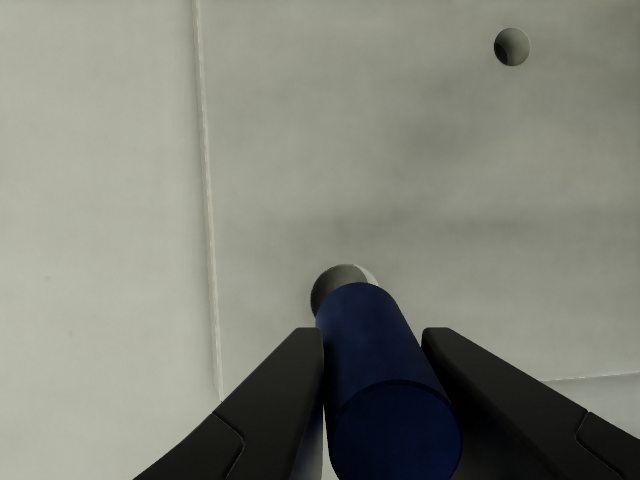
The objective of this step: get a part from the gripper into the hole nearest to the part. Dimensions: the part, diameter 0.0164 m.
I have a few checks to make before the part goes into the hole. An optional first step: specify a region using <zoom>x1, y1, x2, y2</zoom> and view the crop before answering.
<zoom>140, 160, 460, 480</zoom>
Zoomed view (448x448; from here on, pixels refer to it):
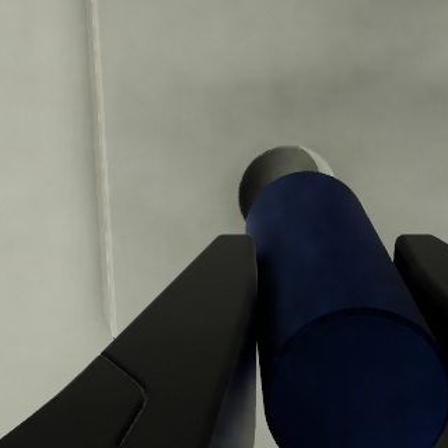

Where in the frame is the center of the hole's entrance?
(288, 195)

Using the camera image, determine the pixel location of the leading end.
(305, 229)

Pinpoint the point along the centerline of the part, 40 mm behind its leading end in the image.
(345, 355)

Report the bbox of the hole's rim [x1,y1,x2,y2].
[239, 146, 336, 244]

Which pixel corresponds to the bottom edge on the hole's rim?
(288, 244)

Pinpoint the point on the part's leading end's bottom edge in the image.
(304, 286)

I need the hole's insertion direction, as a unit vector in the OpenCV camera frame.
[-0.12, -0.04, 0.99]

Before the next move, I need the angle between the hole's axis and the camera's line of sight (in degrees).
12 deg

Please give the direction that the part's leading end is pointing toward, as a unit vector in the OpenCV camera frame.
[-0.04, -0.18, 0.98]

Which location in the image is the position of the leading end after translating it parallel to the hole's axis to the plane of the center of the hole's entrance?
(270, 197)

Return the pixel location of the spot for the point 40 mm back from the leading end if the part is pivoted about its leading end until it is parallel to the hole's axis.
(382, 298)

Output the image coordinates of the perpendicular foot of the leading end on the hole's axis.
(328, 226)

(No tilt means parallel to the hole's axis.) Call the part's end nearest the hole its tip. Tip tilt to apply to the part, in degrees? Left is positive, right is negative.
+5°

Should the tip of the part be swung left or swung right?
It should be swung left.

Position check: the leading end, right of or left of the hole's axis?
left

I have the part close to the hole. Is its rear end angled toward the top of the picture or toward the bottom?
Bottom

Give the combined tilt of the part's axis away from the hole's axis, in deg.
9 deg
